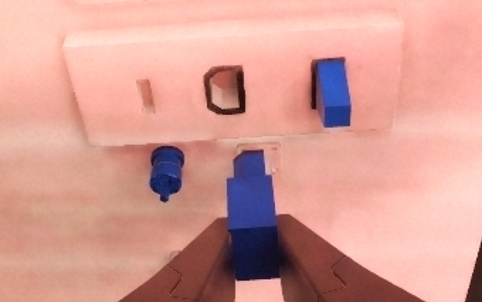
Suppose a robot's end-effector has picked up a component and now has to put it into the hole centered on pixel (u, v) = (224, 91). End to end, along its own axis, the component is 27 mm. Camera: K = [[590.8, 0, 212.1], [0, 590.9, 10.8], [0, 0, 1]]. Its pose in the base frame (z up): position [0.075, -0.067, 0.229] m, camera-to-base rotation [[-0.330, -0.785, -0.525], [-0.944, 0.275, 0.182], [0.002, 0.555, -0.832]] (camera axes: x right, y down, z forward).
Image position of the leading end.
x=250, y=172

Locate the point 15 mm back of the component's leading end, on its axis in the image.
x=253, y=215

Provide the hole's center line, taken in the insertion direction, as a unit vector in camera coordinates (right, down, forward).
[0.00, -0.56, 0.83]

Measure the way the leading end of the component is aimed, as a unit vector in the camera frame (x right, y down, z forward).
[0.00, -0.54, 0.84]

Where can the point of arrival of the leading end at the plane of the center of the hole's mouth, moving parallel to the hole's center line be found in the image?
x=243, y=71

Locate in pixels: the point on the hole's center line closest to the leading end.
x=227, y=193

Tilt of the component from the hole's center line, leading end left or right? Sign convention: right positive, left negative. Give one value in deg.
0

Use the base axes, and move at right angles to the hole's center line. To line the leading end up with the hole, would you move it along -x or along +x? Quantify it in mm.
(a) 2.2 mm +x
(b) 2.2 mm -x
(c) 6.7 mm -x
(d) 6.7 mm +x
c

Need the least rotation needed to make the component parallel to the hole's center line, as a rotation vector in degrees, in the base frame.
[0, -1, 0]

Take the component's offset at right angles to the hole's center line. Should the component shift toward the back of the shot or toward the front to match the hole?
Toward the back

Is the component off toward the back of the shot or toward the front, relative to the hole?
Toward the front

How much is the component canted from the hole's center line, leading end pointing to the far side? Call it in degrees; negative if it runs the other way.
1

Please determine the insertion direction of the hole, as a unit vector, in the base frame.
[0.00, 0.00, -1.00]
